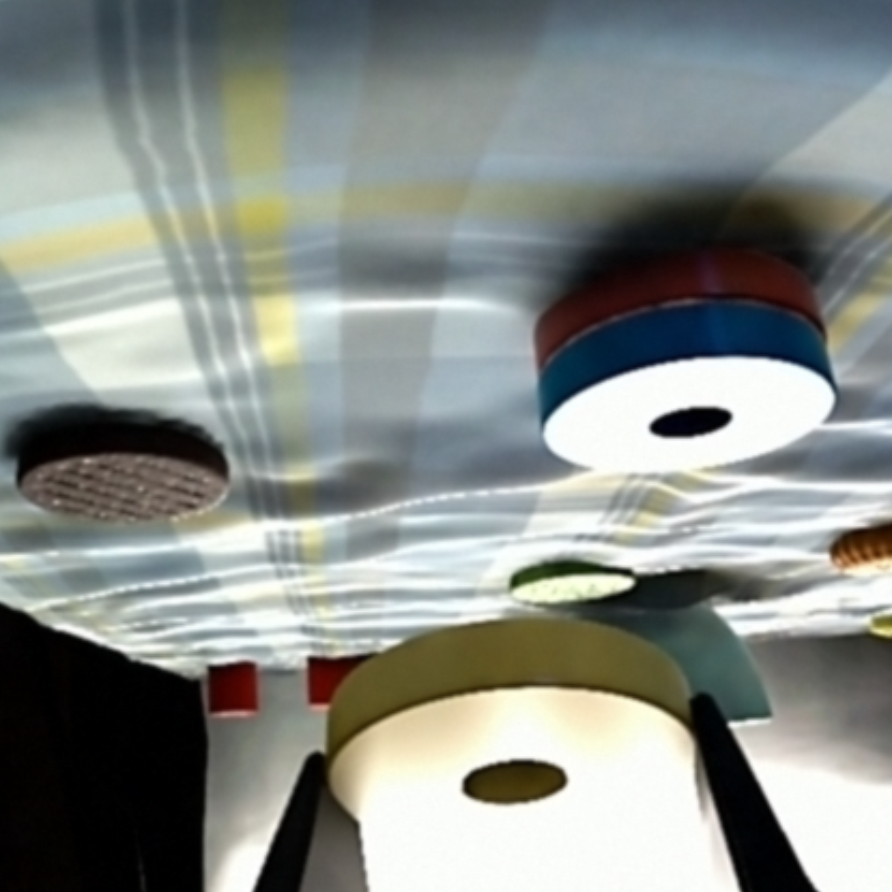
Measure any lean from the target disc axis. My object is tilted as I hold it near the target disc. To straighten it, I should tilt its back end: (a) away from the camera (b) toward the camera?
a
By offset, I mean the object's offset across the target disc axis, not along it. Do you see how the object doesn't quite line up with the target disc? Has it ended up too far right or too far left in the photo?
It's ended up too far left.
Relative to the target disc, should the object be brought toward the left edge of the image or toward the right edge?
It should be brought toward the right edge.
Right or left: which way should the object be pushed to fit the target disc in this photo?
It should be pushed to the right.
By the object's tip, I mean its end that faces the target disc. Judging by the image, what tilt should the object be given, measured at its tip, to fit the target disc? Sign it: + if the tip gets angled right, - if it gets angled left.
3°
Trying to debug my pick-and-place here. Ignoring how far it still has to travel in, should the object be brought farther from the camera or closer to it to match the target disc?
Farther
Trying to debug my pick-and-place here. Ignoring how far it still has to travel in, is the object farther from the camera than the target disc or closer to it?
Closer
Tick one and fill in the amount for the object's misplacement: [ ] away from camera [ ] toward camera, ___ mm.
Toward camera, 15 mm
